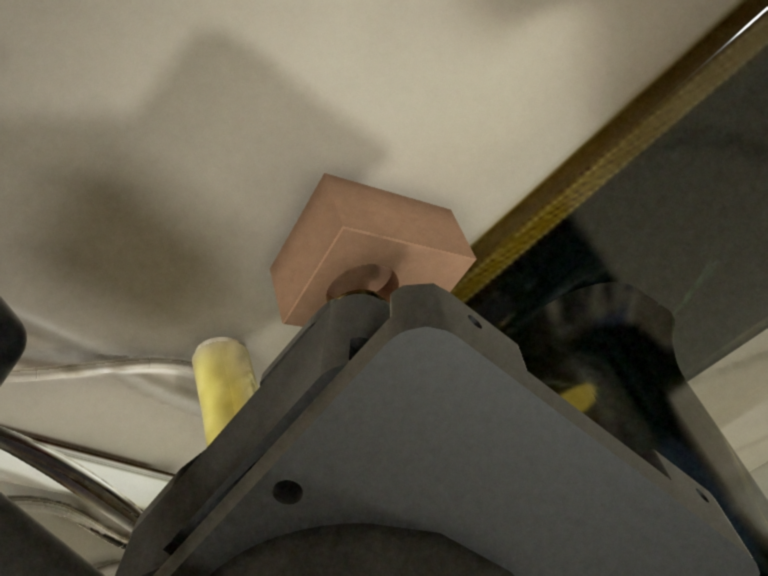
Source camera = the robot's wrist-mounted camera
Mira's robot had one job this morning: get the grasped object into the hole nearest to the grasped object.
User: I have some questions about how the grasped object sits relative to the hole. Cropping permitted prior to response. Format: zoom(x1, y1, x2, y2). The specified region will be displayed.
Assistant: zoom(250, 210, 440, 400)
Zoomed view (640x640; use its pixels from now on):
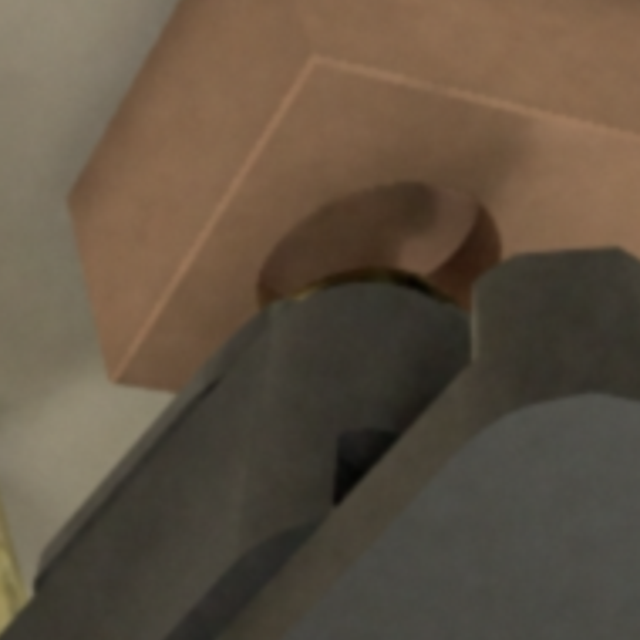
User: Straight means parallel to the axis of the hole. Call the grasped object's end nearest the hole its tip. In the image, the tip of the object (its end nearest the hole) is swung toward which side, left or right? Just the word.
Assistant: left
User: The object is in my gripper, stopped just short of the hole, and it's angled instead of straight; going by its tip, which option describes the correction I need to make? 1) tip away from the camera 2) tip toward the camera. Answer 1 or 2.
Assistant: 2
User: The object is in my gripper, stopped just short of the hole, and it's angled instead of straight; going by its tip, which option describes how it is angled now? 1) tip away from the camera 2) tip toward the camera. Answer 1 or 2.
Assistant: 1
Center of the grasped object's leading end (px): (356, 362)
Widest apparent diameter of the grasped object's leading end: 235 px
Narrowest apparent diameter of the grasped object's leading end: 175 px
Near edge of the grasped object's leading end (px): (326, 277)
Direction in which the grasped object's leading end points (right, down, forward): [-0.28, -0.59, 0.76]
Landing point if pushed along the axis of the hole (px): (331, 285)
